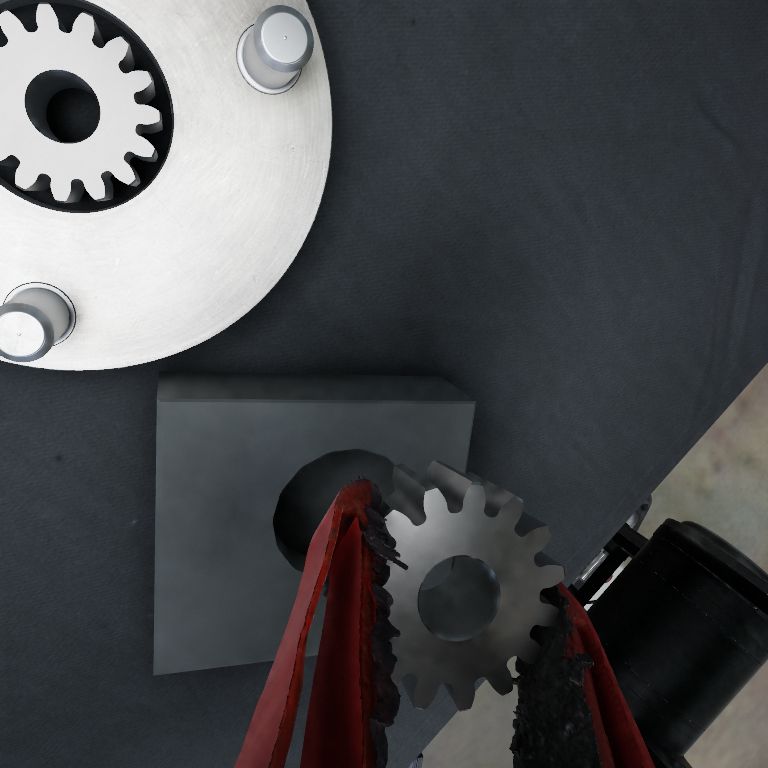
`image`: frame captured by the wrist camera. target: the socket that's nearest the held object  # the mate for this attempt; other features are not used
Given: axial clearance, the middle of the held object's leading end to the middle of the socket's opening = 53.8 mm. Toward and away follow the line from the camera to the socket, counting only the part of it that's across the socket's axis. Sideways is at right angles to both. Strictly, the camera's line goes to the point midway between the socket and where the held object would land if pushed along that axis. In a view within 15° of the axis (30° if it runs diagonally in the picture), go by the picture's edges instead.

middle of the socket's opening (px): (345, 516)
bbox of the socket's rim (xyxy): [273, 448, 413, 579]
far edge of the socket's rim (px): (377, 566)
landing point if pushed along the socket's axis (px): (357, 461)
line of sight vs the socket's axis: 32°
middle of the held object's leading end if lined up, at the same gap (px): (405, 626)
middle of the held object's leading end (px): (422, 555)

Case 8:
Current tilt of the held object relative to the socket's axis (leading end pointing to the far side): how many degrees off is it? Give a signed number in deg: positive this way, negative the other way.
15

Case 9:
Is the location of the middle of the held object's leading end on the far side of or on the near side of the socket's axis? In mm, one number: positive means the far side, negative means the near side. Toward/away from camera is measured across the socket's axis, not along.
-13.9

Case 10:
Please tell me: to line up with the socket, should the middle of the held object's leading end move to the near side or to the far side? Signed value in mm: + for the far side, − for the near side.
13.9
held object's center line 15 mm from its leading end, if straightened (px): (449, 595)
